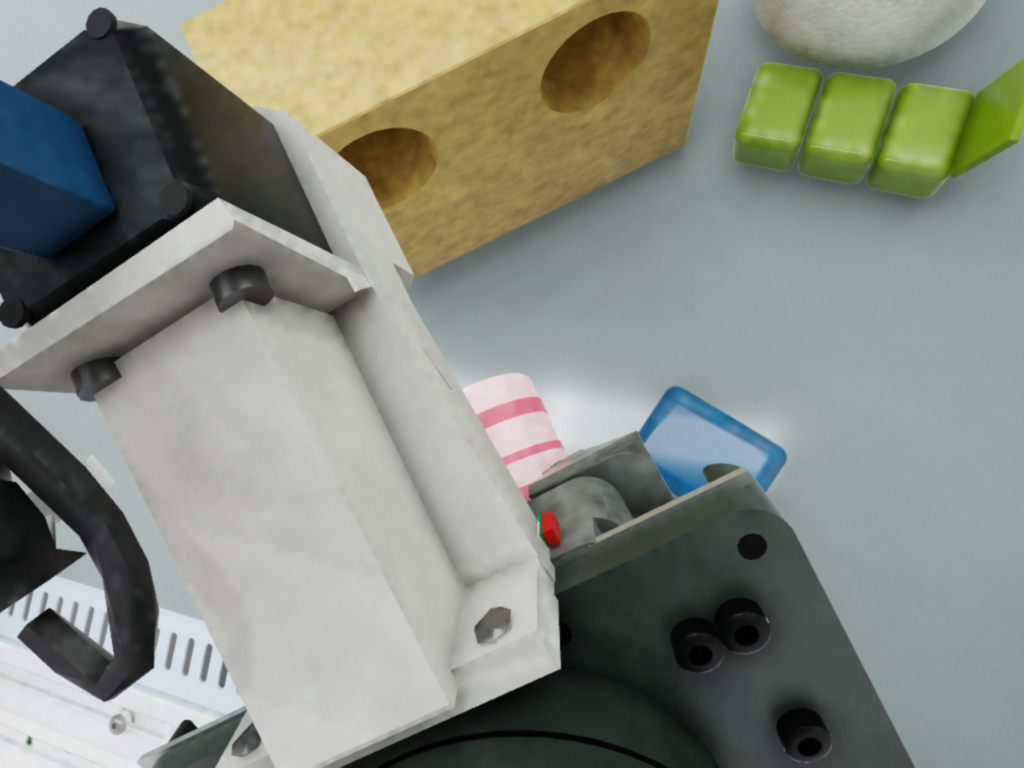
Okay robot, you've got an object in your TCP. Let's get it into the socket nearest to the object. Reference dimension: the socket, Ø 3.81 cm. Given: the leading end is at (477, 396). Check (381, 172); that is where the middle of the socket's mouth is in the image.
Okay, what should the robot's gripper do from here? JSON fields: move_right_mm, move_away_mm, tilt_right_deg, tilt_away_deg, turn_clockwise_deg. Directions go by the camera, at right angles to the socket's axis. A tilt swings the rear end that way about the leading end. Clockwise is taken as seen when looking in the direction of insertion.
{"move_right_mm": 1.7, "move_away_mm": -1.7, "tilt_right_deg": 1, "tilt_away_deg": 1, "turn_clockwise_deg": 0}
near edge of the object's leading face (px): (471, 382)
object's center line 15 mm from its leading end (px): (498, 443)
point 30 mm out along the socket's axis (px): (417, 251)
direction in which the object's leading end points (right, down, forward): [-0.40, -0.88, 0.26]
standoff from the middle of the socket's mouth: 78.8 mm
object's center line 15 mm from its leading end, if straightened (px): (499, 443)
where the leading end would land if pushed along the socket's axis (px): (378, 178)
